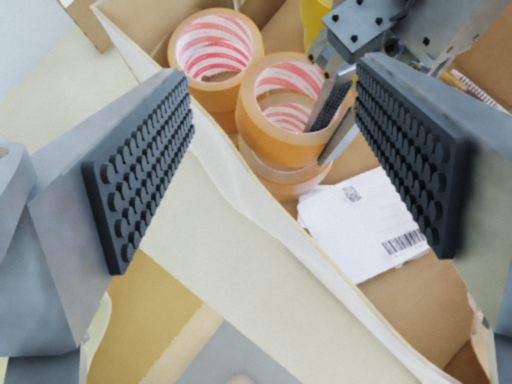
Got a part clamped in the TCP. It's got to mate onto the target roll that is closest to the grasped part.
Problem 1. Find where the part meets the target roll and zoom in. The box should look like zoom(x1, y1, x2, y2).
zoom(190, 30, 400, 240)
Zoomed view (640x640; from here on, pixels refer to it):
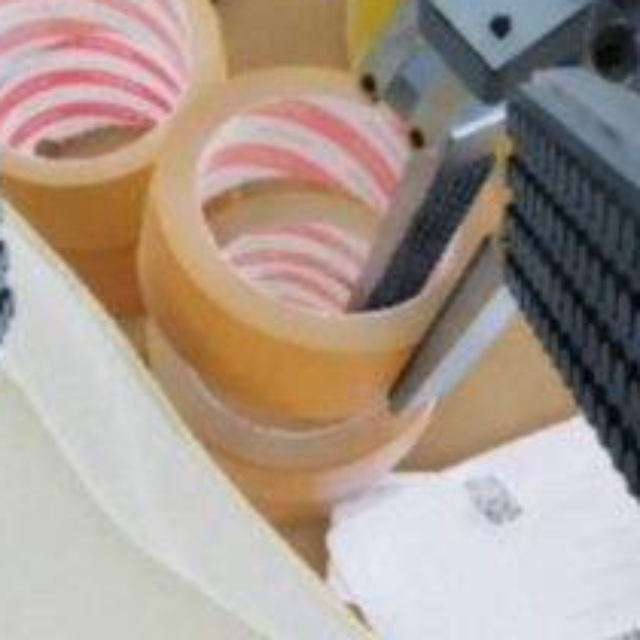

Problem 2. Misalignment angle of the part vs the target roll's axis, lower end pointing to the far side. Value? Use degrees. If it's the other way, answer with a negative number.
-10

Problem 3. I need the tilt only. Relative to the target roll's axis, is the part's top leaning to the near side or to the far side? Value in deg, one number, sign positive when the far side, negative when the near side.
+10

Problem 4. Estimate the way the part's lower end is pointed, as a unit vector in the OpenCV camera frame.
[-0.16, 0.43, 0.89]

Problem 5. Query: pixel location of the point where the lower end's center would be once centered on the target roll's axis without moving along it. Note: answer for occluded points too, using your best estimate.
(296, 275)

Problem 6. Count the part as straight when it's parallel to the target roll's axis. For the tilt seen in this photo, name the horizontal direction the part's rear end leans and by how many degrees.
Right, 13°

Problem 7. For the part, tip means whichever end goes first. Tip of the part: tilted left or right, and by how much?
Left by 13°

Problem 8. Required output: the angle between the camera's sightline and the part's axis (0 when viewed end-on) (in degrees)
38°

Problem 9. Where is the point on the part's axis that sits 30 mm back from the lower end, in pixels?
(325, 213)

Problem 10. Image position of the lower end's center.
(301, 275)

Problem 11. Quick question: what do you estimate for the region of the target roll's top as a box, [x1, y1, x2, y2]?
[144, 189, 449, 470]

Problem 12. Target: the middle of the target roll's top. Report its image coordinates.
(296, 326)

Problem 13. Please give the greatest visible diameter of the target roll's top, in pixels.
307 px

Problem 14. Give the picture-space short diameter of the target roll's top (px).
280 px

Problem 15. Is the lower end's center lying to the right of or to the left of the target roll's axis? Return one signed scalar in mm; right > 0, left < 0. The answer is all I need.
+1

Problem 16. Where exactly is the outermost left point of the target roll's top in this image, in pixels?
(143, 327)
